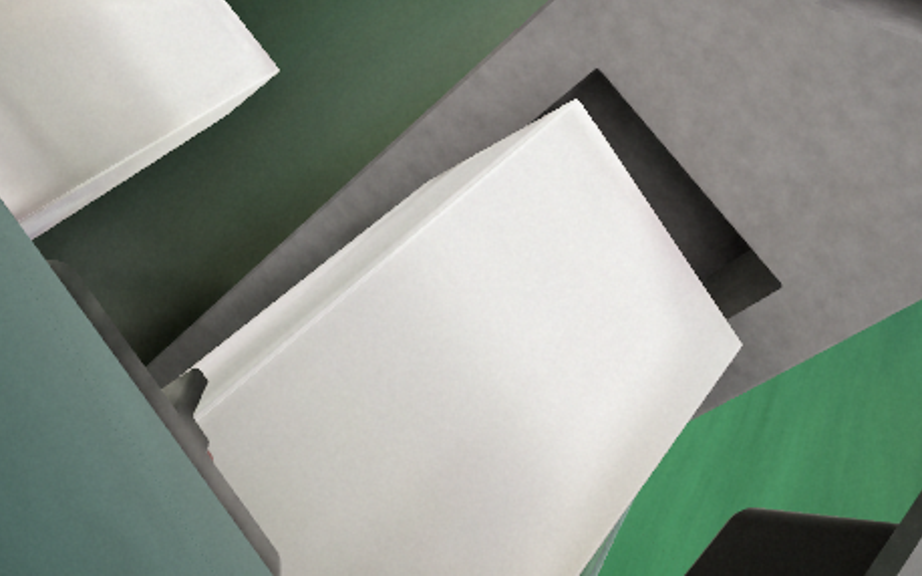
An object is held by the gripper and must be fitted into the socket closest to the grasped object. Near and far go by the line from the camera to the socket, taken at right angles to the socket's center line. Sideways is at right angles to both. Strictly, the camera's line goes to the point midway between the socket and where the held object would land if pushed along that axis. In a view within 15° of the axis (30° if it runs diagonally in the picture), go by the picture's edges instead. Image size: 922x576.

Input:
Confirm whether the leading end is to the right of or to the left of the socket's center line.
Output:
Left
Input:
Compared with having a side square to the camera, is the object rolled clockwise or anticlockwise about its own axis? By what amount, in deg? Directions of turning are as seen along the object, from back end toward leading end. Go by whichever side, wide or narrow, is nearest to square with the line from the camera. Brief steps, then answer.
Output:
Across its leading end, its midline runs from (494, 144) to (648, 369)
Square to the camera, that would run from (474, 161) to (673, 358)
So it's rolled about 17° clockwise
=> 17° clockwise
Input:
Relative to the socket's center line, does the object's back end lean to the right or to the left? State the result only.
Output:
Left
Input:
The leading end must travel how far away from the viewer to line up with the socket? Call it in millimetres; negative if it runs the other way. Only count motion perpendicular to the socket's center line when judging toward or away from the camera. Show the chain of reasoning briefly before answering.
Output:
Leading end at (572, 258), socket at (599, 241)
Gap along the axis ≈ 10.1 mm
Pushed straight in, it lands at (590, 233)
Its miss has a component of 1.2 px toward the viewer
Scale that way ≈ 4.55 px/mm
Offset = 1.2 / 4.55 = 0.3 mm
=> 0.3
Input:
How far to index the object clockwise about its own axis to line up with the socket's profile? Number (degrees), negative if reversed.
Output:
-7
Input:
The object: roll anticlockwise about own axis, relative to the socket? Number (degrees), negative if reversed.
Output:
-7
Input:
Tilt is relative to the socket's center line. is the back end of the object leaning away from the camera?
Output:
yes
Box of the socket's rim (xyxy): [435, 67, 784, 393]
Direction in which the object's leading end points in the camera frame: [0.58, -0.48, 0.66]
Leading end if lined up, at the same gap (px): (581, 266)
